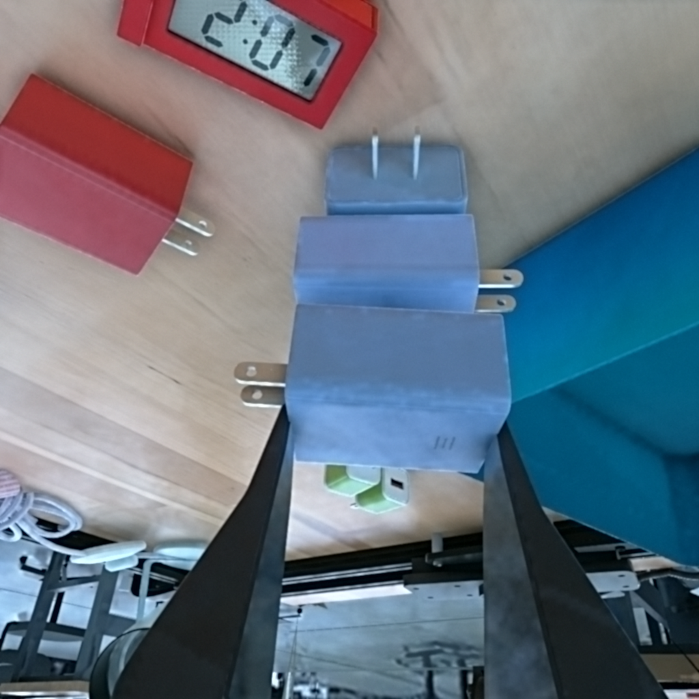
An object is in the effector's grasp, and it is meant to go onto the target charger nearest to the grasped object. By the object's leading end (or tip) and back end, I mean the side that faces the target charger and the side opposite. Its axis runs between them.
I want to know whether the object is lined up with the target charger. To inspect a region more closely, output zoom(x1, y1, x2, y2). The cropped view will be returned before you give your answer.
zoom(150, 120, 580, 550)
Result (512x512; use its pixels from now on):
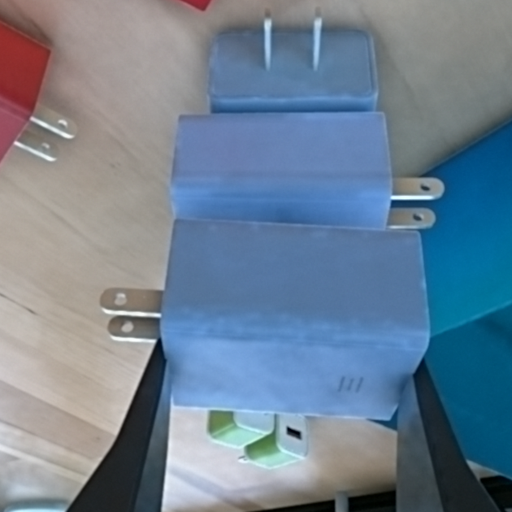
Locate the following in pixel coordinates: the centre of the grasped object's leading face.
(289, 273)
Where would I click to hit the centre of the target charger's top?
(279, 245)
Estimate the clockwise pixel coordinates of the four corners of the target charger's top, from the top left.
(168, 193), (393, 193), (373, 289), (187, 288)
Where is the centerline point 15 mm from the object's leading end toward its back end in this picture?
(287, 326)
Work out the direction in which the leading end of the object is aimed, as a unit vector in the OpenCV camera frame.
[0.06, -0.83, 0.55]
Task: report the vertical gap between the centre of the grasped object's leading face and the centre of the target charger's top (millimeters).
14
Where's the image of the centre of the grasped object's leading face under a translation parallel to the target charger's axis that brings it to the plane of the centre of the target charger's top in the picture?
(289, 228)
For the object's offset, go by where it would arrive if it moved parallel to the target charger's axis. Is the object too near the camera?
Yes
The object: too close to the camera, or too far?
Too close
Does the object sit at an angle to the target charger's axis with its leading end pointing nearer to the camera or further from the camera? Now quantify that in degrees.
1° nearer
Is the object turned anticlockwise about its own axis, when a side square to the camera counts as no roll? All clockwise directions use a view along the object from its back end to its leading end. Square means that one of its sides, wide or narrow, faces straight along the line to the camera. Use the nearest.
no
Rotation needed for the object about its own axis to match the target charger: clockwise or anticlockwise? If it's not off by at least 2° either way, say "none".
anticlockwise
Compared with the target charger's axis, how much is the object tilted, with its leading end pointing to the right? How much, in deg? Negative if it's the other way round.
1
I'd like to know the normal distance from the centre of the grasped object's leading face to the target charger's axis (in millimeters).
8
